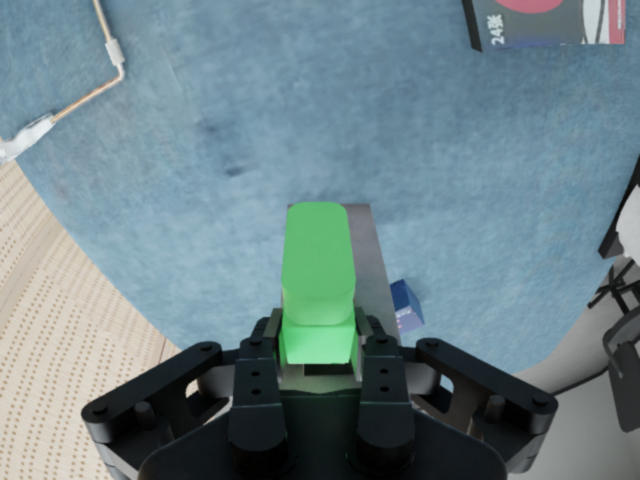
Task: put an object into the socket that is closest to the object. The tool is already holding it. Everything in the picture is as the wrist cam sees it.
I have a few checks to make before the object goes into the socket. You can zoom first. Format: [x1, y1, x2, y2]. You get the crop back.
[200, 200, 440, 440]
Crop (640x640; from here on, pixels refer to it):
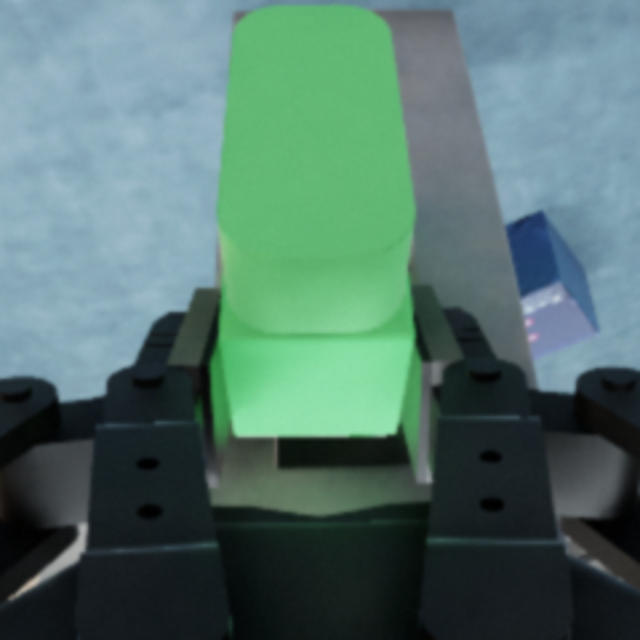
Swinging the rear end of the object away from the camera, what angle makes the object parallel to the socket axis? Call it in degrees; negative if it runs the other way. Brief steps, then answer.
If it were straight, the object would be seen about 33° from end-on
It's seen about 34° from end-on
Its rear end leans 34 - 33 = 1° further from the camera, so its leading end points nearer to the camera
So: -1
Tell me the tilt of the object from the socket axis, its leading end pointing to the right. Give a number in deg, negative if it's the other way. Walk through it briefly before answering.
Leading end at (313, 304)
50 mm back along its center line: (316, 135)
If it were straight, that would be at (314, 140)
The difference has a component of 1.5 px to the right
At about 5.97 px/mm, that's 1.5 / 5.97 = 0.3 mm
Its rear end leans asin(0.3 / 50) = 0° that way
So: 0
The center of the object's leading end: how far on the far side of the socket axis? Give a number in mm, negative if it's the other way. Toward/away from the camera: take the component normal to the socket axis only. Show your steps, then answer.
Leading end at (313, 304), socket at (350, 329)
Gap along the axis ≈ 4.8 mm
Pushed straight in, it lands at (313, 316)
Its miss has a component of 11.7 px further from the camera
Scale that way ≈ 3.9 px/mm
Offset = 11.7 / 3.9 = 3.0 mm
So: 3.0
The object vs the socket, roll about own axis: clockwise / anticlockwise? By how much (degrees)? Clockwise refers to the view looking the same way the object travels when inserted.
clockwise, 1°
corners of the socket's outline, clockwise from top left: (274, 216), (410, 214), (441, 462), (274, 469)
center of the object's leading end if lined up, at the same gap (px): (351, 318)
